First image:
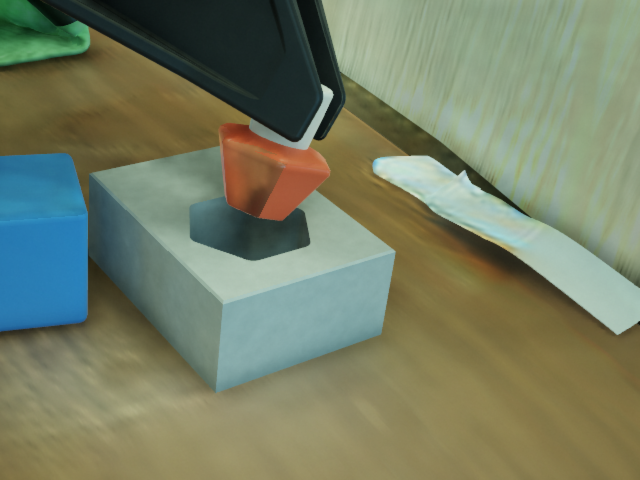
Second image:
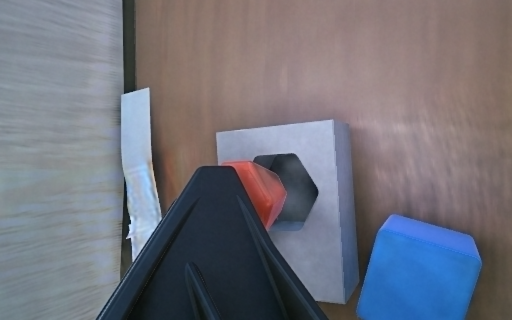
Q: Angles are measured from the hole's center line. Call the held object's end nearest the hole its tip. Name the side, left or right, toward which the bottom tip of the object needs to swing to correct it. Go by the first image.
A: right
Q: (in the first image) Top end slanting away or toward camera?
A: away
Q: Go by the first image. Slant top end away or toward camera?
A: toward
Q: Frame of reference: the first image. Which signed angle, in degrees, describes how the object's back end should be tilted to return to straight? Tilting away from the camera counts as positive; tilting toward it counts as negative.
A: -16°
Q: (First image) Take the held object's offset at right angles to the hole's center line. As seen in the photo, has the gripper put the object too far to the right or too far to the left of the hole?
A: It has put it too far to the right.
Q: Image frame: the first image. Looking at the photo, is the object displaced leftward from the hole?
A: No
